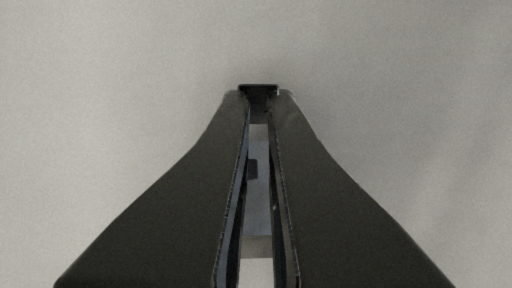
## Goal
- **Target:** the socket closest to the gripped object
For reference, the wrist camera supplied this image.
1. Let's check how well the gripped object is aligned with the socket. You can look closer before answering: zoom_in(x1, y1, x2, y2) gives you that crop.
zoom_in(190, 20, 370, 200)
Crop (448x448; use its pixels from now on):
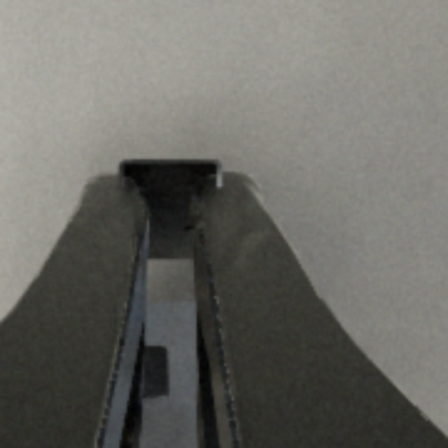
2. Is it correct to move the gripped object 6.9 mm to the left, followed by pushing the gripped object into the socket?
No. Tilt the gripped object's back end 8.5° further from the camera, pivoting on its leading end. Then make that move, and slide it straight in.
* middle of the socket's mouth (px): (119, 372)
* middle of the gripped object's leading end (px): (173, 276)
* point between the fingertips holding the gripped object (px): (172, 217)
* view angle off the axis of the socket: 28.7°
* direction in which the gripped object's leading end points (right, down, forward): [0.02, 0.38, 0.92]
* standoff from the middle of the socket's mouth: 19.6 mm
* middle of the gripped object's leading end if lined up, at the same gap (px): (107, 282)
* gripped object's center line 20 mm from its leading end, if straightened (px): (167, 160)
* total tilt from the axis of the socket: 8.5°
